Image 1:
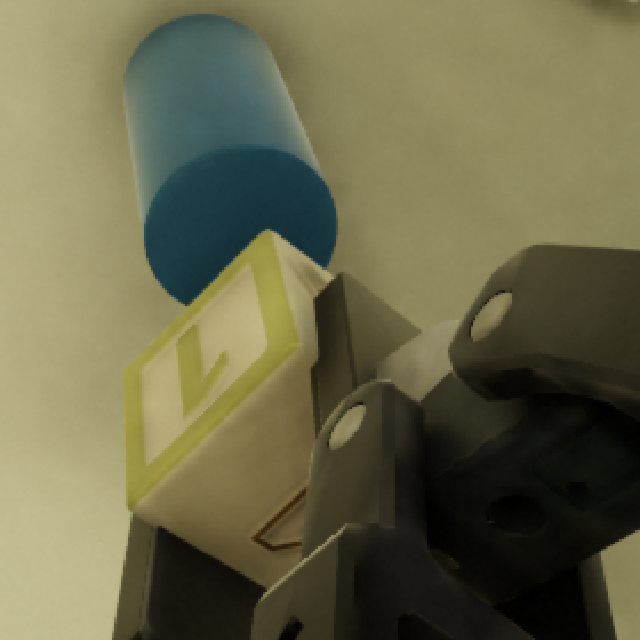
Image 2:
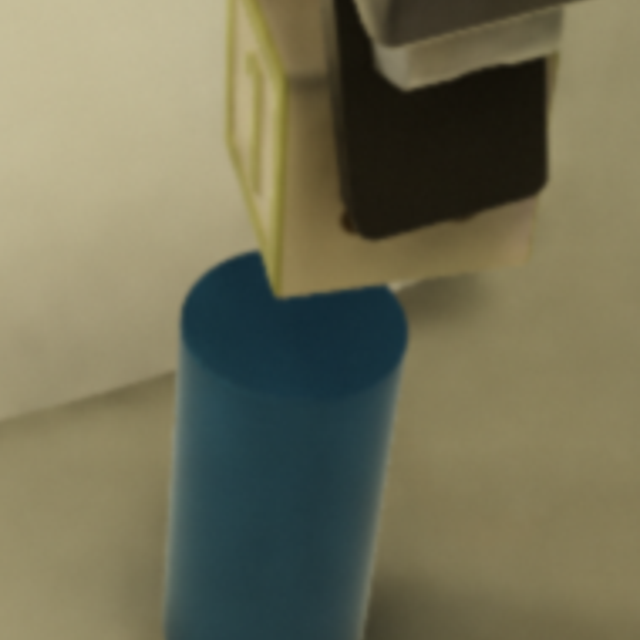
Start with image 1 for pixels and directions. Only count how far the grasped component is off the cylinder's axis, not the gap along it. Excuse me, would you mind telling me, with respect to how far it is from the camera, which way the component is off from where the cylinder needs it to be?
Too far from the camera
